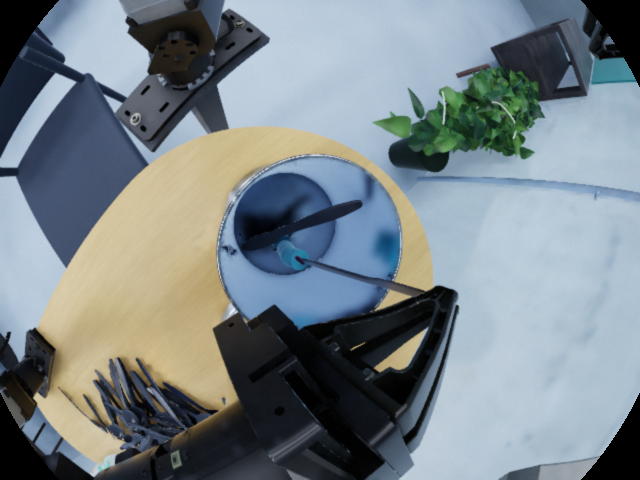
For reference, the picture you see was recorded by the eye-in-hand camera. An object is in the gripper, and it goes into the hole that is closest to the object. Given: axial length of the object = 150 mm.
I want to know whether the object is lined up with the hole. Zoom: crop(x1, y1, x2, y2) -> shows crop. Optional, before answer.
crop(260, 230, 360, 330)
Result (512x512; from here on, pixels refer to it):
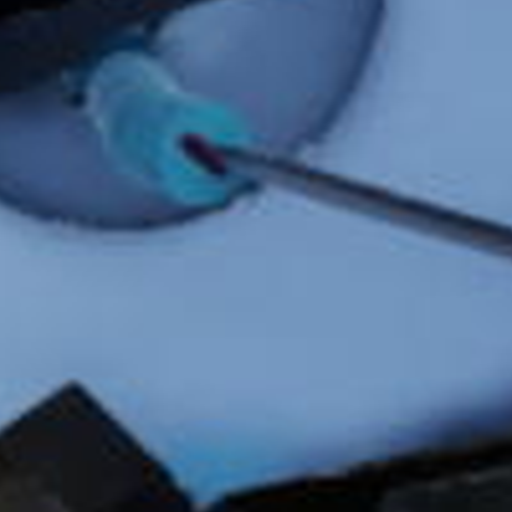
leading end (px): (220, 154)
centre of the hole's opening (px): (205, 154)
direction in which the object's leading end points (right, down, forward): [-0.56, -0.09, 0.82]
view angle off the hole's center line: 31°
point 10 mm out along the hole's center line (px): (231, 164)
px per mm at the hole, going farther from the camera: 4.5
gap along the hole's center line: 0.7 mm
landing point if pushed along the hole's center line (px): (218, 153)
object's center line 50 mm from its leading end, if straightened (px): (373, 207)

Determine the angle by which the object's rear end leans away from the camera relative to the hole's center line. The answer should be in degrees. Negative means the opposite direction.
+1

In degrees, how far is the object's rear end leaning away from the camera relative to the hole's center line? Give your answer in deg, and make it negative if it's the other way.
+1

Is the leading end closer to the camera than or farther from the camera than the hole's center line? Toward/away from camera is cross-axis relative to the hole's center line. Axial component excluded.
farther

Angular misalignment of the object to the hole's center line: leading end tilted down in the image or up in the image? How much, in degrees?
down, 1°

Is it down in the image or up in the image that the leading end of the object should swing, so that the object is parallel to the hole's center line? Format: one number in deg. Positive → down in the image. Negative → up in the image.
-1
